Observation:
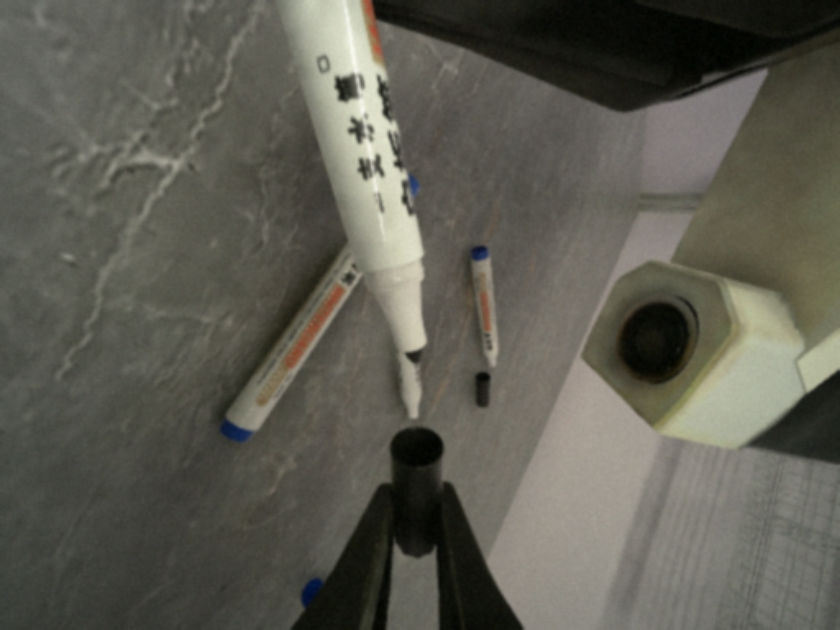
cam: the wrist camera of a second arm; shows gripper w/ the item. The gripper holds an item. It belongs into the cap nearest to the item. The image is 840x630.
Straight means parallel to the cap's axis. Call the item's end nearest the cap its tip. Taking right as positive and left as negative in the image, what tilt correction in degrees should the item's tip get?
-12°

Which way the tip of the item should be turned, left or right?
It should be turned to the left.

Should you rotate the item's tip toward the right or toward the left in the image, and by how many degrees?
Toward the left, 12°
